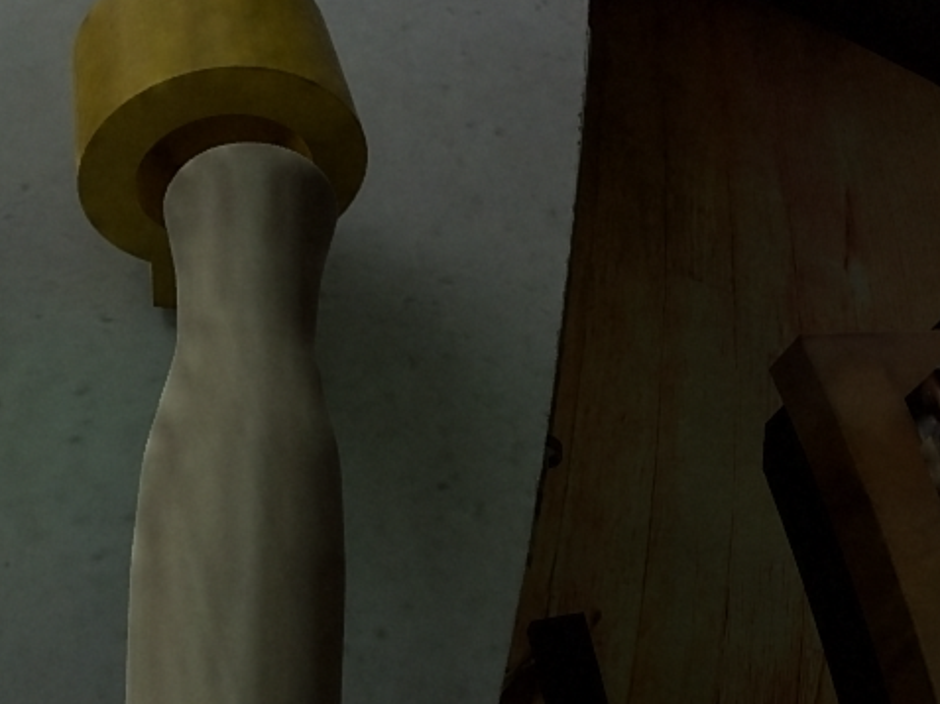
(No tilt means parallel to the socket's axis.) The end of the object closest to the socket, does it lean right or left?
It leans right.

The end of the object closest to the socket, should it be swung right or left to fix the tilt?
It should be swung left.

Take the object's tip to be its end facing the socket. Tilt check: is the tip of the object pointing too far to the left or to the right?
right

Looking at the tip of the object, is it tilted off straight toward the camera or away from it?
Toward

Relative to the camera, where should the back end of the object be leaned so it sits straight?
Toward the camera

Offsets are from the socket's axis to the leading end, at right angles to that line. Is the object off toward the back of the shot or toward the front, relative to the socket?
Toward the front

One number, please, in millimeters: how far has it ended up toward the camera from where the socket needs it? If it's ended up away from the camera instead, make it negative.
+9.3 mm

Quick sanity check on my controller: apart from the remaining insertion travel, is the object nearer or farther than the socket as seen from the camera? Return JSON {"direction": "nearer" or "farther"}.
{"direction": "nearer"}

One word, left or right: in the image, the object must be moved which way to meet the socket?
left

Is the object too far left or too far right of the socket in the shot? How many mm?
Right, 5.6 mm

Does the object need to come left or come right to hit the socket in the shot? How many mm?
Left, 5.6 mm
